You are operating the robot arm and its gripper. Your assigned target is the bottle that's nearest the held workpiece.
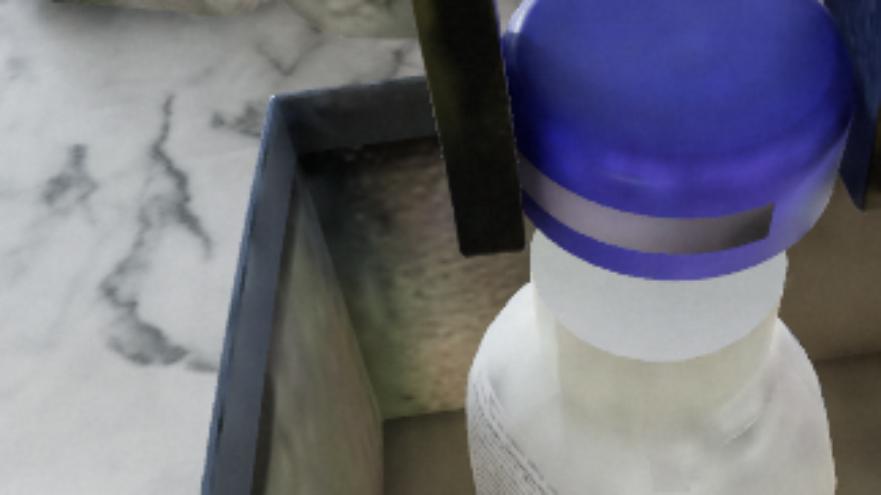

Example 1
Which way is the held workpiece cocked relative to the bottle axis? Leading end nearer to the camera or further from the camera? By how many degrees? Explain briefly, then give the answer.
Leading end at (672, 153)
10 mm back along its center line: (676, 93)
If it were straight, that would be at (676, 92)
The difference has a component of 0.7 px nearer to the camera
At about 6.02 px/mm, that's 0.7 / 6.02 = 0.1 mm
Its back end leans asin(0.1 / 10) = 1° that way, so its leading end points further from the camera
Final answer: Further, 1 deg
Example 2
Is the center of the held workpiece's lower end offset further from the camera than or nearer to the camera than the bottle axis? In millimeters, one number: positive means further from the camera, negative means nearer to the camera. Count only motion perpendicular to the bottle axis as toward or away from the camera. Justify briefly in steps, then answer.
Leading end at (672, 153), bottle at (658, 253)
Gap along the axis ≈ 24.0 mm
Pushed straight on, it lands at (664, 273)
Its miss has a component of 20.0 px nearer to the camera
Scale that way ≈ 5.61 px/mm
Offset = 20.0 / 5.61 = 3.6 mm
Final answer: -3.6
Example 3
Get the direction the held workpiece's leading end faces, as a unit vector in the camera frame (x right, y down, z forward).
[-0.04, 0.61, 0.79]
